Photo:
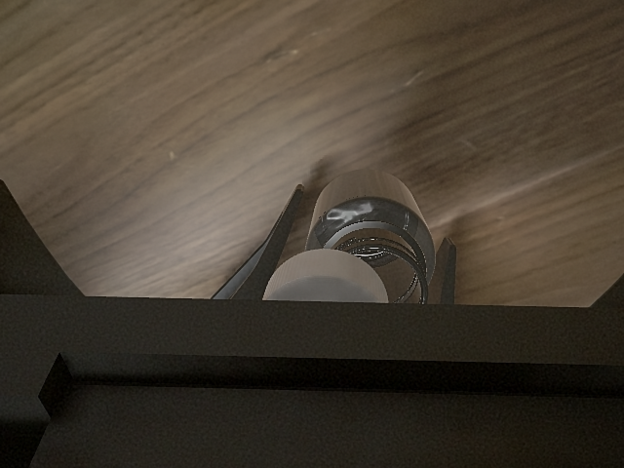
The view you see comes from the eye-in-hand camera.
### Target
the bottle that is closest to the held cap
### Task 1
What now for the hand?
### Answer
Move the held cap 14.3 mm right and 1.8 mm closer to the camera. Then slide it straight on.
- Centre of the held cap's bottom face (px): (325, 306)
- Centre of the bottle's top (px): (373, 296)
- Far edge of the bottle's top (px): (372, 344)
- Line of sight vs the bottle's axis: 26°
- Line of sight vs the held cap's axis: 28°
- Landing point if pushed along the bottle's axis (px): (326, 301)
